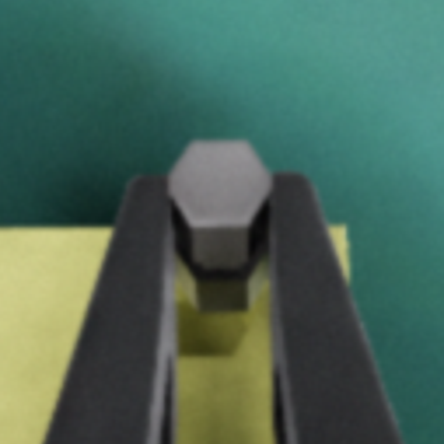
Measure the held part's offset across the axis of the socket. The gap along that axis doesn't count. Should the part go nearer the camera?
No
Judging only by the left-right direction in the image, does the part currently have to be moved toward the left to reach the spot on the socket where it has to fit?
Yes
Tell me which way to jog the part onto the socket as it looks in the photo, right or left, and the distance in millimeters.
Left, 2.2 millimeters
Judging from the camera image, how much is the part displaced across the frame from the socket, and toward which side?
2.2 mm toward the right
